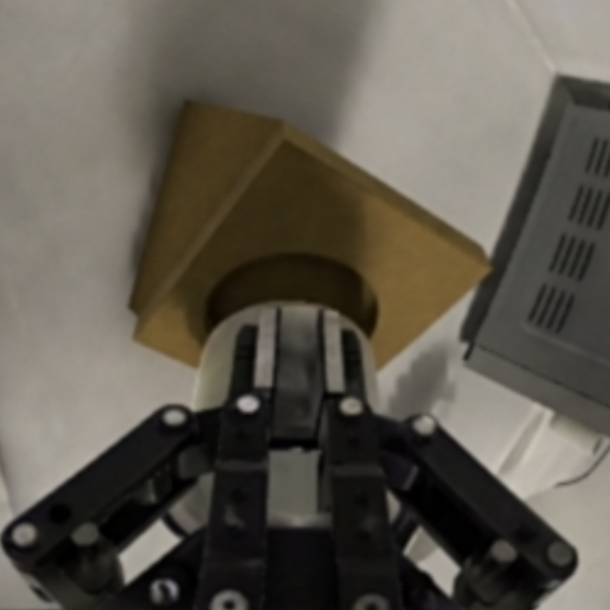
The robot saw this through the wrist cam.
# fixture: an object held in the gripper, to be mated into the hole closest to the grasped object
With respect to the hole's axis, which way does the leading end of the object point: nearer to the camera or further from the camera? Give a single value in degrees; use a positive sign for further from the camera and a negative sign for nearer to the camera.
5.2

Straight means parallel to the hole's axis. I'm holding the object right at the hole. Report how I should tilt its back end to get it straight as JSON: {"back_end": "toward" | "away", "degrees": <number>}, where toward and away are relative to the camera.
{"back_end": "away", "degrees": 5.2}

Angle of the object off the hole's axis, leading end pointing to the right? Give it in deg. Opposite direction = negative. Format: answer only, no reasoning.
2.5

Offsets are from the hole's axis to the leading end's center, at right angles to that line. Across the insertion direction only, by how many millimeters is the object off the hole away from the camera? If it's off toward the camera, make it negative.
+18.2 mm

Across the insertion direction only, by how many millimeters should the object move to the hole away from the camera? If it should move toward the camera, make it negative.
-18.2 mm
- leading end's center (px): (288, 363)
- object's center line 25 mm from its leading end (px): (286, 403)
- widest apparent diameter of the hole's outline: 176 px
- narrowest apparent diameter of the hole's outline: 124 px
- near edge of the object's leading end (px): (285, 299)
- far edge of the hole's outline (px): (292, 376)
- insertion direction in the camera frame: [0.02, -0.52, 0.86]
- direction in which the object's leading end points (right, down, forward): [0.07, -0.44, 0.89]
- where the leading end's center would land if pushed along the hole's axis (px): (287, 348)
